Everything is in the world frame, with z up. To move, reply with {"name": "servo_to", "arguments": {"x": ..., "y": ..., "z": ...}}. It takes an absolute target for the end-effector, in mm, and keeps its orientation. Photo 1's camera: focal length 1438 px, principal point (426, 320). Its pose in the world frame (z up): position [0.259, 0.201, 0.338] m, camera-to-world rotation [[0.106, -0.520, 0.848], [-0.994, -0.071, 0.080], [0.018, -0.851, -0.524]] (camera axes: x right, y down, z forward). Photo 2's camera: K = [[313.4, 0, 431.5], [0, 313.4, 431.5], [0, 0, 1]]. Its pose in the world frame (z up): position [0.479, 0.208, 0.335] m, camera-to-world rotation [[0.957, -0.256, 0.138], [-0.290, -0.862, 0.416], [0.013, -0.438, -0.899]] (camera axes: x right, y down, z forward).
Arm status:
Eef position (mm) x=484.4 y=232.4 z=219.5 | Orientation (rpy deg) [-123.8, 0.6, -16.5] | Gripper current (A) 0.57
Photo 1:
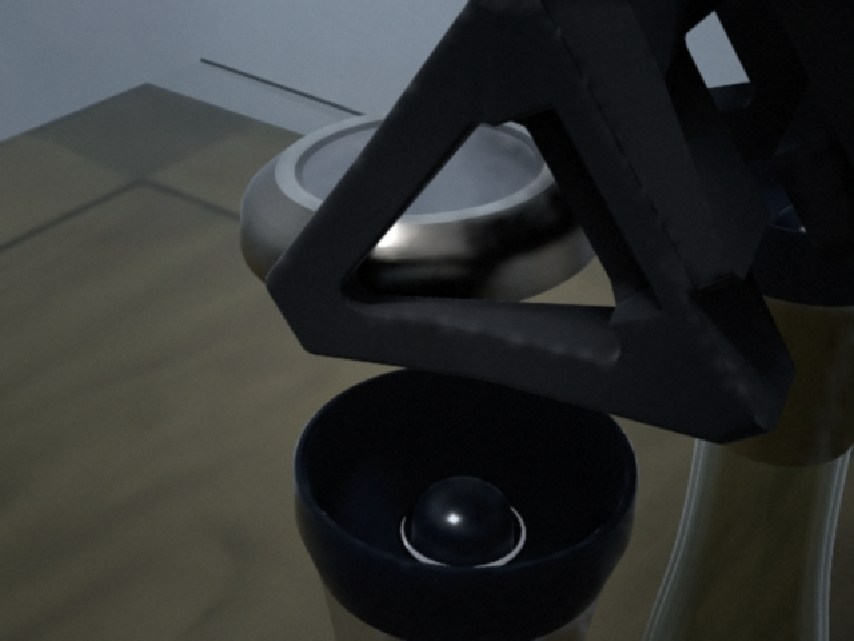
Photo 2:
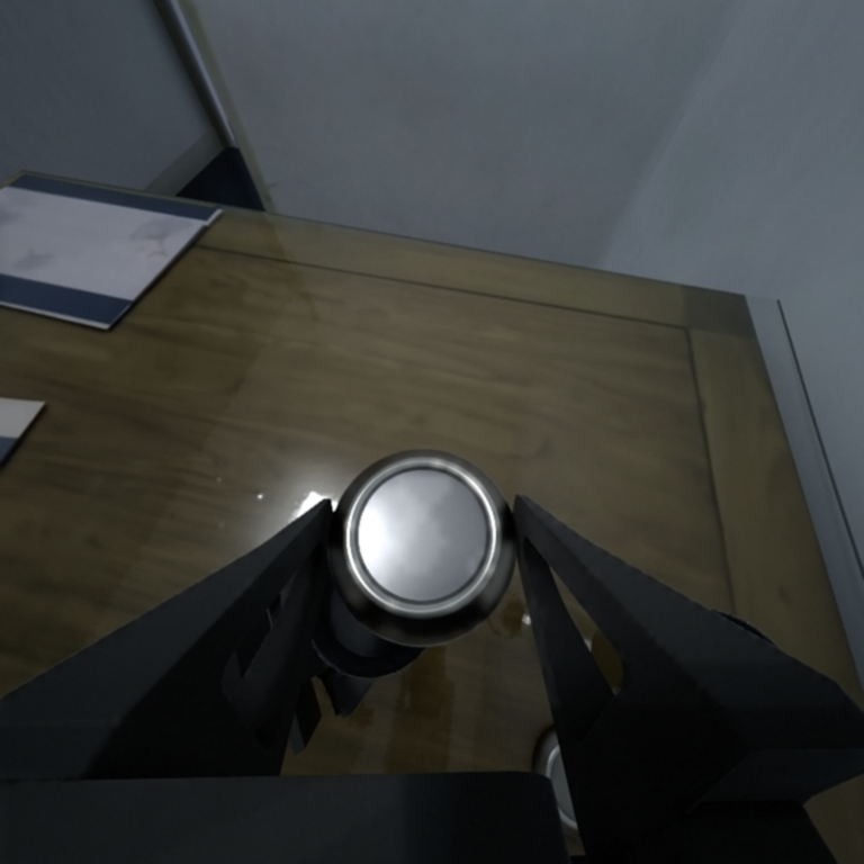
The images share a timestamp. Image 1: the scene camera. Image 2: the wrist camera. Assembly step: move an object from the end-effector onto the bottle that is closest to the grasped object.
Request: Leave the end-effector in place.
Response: {"name": "servo_to", "arguments": {"x": 484.4, "y": 232.4, "z": 219.5}}
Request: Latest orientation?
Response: [-123.8, 0.6, -16.5]
